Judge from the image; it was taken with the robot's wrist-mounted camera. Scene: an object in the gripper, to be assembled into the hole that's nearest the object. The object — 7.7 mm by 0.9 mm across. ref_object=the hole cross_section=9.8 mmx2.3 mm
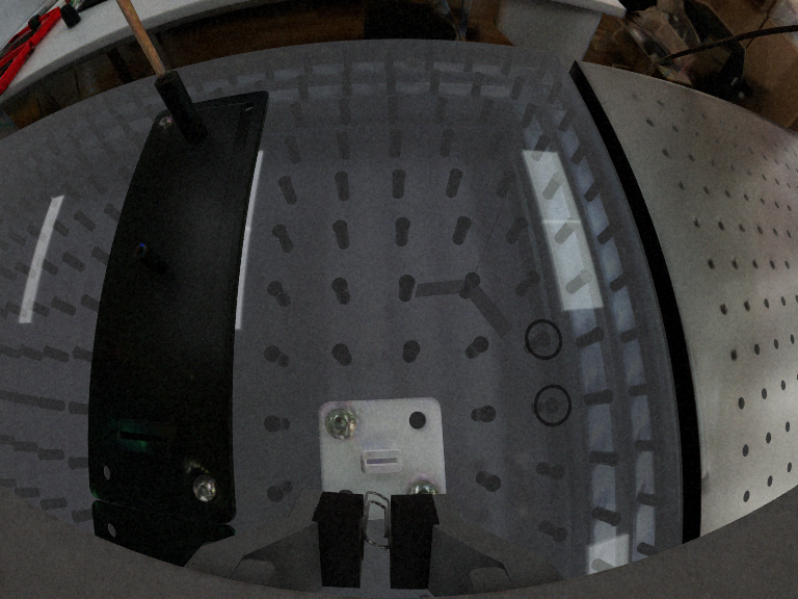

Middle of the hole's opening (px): (381, 462)
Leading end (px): (378, 494)
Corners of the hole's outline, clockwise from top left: (365, 459), (397, 457), (397, 464), (365, 466)
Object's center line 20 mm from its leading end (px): (376, 519)
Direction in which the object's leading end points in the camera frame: [-0.03, 0.20, 0.98]
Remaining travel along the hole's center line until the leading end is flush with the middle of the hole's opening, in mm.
Hard to tell from nearly end-on: about 0 to 8 mm. A side view would settle it.
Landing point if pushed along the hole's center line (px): (378, 490)
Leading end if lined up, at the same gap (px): (380, 464)
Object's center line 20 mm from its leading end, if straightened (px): (376, 509)
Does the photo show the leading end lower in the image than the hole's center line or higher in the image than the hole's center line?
Lower
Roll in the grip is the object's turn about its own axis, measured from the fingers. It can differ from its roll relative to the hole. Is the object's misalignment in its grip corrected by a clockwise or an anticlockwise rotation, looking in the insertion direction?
Anticlockwise
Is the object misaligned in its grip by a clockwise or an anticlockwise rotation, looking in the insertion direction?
Clockwise
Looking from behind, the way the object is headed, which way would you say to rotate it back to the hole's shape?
Counterclockwise.
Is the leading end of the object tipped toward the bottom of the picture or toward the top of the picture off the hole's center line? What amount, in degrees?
Up, 7°
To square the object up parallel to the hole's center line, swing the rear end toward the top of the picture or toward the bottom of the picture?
Up
